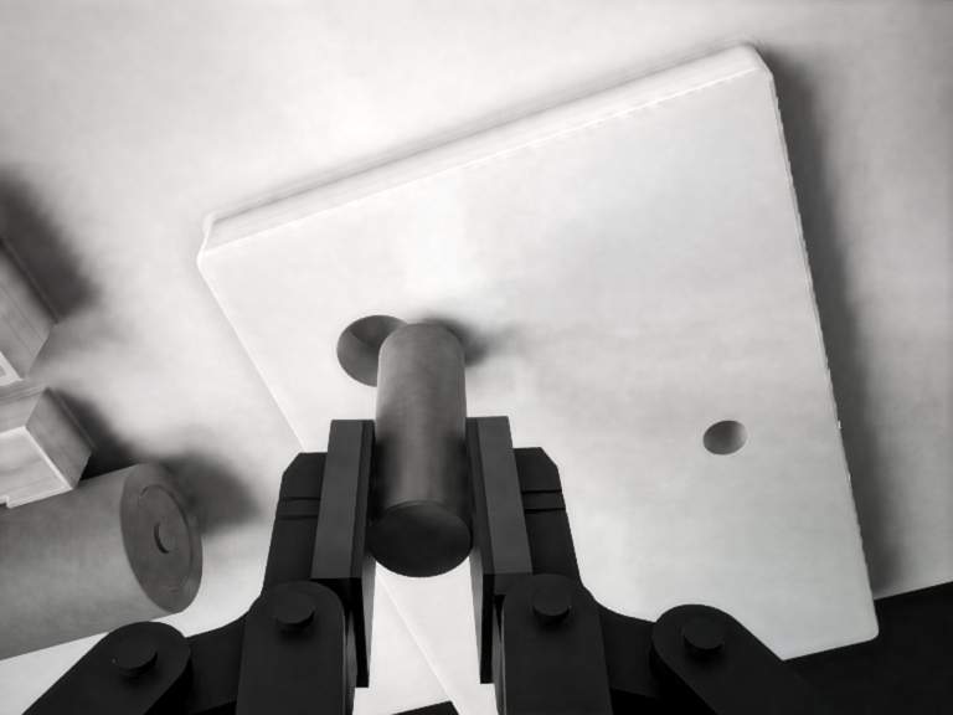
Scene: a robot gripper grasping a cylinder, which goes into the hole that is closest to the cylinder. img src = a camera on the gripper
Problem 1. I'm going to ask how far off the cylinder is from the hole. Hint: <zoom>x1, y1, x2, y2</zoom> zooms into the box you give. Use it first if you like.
<zoom>260, 220, 610, 570</zoom>
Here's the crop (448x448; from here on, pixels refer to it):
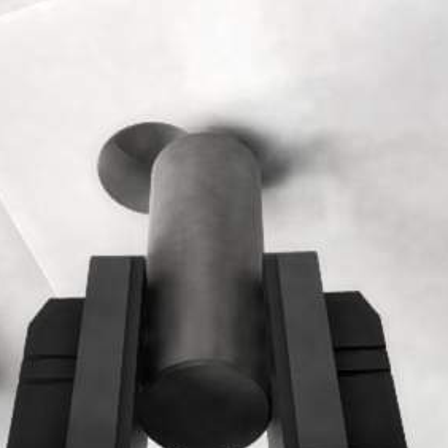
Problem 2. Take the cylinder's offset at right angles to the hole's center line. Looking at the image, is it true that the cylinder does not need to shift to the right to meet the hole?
Yes
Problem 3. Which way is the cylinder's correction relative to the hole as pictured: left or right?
Left
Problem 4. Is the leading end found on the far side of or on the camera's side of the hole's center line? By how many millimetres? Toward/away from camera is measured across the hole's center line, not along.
2.1 mm to the camera's side
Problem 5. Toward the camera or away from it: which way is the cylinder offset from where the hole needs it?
Toward
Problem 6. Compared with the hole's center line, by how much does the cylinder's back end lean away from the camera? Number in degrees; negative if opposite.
-1
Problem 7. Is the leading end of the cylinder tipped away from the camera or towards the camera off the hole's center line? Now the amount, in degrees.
1° away
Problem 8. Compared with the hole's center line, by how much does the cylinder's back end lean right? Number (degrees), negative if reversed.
1
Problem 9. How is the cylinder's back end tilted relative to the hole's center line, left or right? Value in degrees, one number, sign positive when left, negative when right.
-1
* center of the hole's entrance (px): (154, 170)
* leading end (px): (206, 176)
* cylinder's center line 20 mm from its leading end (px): (205, 259)
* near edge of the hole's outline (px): (157, 122)
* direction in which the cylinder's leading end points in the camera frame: [-0.04, -0.56, 0.83]
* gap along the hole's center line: 3.7 mm
